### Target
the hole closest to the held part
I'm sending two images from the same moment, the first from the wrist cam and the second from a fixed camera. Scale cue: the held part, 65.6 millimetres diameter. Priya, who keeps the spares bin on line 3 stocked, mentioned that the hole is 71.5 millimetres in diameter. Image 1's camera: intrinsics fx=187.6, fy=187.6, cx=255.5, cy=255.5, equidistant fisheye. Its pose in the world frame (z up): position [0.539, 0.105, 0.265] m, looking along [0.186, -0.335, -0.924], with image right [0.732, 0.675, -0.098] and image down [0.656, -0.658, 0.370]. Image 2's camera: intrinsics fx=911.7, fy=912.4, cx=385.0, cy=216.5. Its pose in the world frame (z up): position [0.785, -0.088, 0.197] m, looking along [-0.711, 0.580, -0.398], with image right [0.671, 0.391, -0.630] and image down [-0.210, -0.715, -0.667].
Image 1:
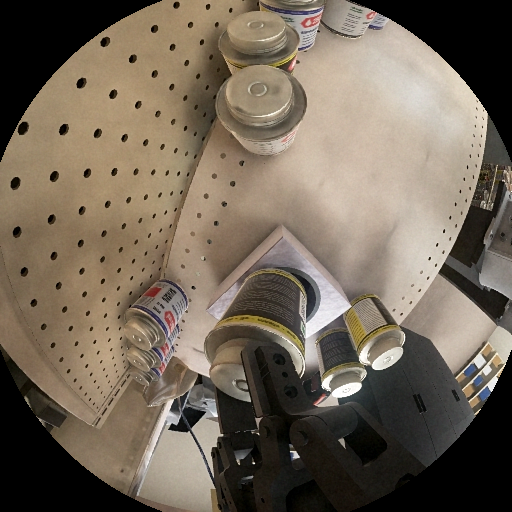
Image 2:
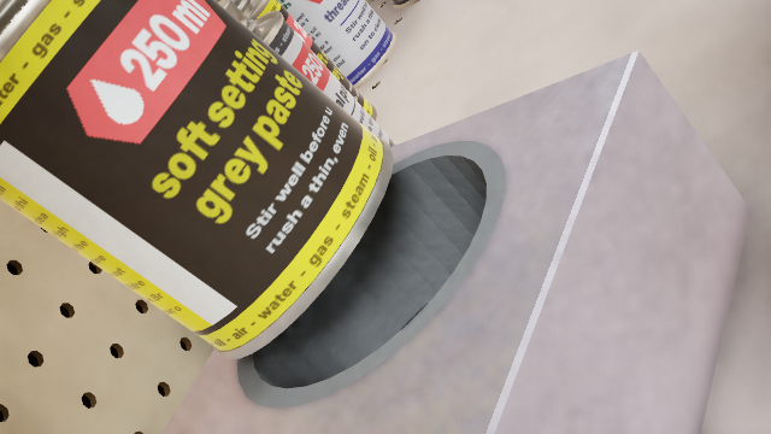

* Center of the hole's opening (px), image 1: (281, 302)
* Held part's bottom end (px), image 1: (272, 299)
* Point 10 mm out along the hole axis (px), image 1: (281, 308)
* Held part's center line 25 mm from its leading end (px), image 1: (267, 314)
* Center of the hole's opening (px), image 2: (363, 264)
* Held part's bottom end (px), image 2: (303, 246)
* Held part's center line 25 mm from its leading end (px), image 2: (223, 184)
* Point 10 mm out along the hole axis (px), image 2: (336, 236)
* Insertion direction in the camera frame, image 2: [0.63, 0.67, 0.40]
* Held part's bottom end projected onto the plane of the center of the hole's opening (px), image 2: (328, 270)
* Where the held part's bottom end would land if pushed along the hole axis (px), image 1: (272, 294)
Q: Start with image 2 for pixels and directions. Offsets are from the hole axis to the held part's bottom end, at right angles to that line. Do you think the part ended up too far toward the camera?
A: No
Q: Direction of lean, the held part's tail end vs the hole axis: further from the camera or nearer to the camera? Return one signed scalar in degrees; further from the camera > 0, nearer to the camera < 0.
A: 5
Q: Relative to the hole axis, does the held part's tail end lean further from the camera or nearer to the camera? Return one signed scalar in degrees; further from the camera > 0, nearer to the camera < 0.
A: 5
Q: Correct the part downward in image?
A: No
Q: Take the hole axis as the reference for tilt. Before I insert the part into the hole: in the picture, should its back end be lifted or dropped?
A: Lifted
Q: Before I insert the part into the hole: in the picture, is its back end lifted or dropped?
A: Dropped
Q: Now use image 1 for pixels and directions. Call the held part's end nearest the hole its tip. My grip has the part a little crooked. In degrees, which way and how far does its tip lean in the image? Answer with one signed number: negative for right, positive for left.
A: -8°
